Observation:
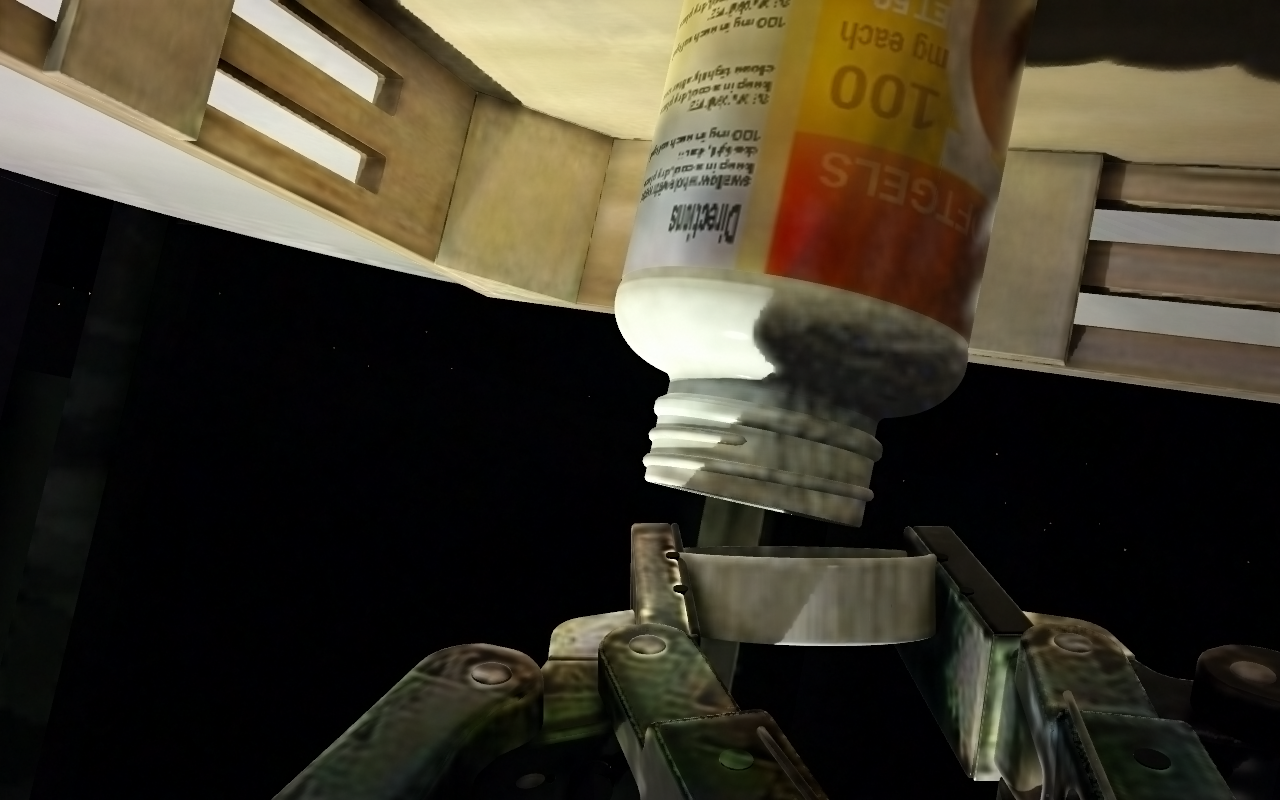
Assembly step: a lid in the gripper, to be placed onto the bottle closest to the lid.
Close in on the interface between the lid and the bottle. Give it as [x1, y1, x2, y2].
[440, 180, 1060, 800]
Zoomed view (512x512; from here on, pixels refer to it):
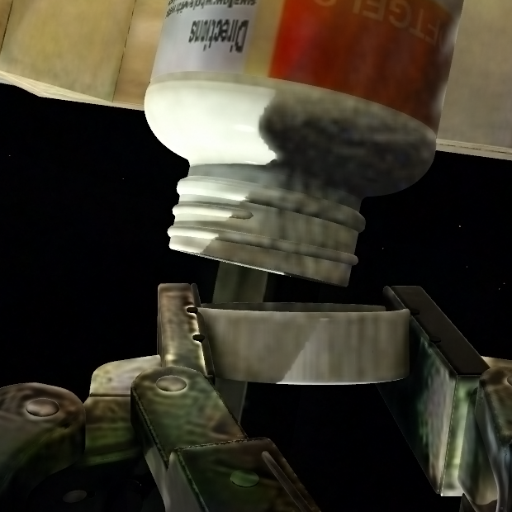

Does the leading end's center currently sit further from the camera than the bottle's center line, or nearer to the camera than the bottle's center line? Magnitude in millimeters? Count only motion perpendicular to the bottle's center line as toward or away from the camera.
Unclear from this view: probably between 20.0 mm nearer and 5.0 mm further. A closer look or another angle would help.

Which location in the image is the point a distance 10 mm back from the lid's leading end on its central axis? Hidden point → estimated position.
[297, 362]

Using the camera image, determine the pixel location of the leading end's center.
[297, 306]

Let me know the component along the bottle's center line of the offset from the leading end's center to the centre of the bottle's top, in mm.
5.6

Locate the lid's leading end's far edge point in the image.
[294, 302]

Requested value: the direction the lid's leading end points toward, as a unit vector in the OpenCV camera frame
[0.01, -1.00, 0.10]

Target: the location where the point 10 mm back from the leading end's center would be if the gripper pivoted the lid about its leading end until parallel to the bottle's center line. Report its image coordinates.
[285, 361]

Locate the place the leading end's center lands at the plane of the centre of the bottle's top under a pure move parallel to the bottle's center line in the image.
[303, 277]

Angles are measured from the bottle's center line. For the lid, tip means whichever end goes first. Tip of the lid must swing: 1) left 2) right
2

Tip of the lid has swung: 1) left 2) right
1

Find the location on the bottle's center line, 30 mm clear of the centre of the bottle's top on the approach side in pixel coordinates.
[224, 423]
